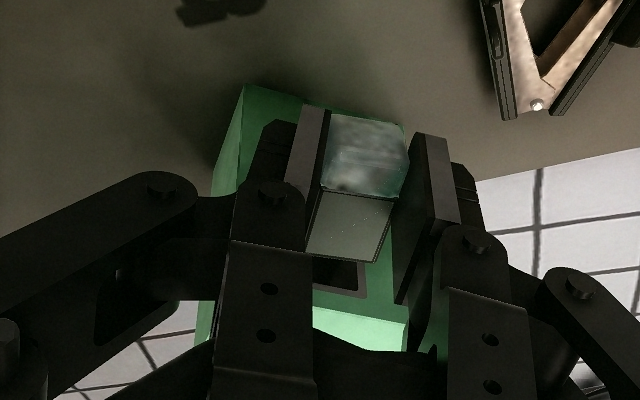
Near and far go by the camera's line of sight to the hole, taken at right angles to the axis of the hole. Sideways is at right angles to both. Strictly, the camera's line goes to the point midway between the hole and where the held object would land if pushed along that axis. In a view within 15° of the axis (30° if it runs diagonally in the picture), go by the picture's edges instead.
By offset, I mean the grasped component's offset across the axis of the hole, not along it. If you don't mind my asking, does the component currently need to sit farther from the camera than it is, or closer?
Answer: closer
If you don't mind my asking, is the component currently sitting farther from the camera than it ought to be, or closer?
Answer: farther
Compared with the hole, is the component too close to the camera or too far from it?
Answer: Too far
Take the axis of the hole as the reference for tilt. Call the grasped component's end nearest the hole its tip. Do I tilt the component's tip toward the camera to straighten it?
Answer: No.
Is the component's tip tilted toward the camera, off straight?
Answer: Yes.
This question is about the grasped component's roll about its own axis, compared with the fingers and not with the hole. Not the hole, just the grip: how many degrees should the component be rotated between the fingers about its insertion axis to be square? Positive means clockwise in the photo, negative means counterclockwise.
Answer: 9°
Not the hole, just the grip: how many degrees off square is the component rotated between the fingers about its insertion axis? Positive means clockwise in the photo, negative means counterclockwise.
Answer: -9°
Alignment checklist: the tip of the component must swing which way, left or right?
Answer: left
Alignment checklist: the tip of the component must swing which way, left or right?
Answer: left
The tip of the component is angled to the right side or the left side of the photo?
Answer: It is angled to the right side.
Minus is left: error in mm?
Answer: 2.1 mm
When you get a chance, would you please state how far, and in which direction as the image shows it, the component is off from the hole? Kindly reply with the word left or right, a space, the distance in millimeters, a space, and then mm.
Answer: right 2.1 mm
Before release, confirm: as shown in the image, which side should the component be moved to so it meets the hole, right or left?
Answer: Left
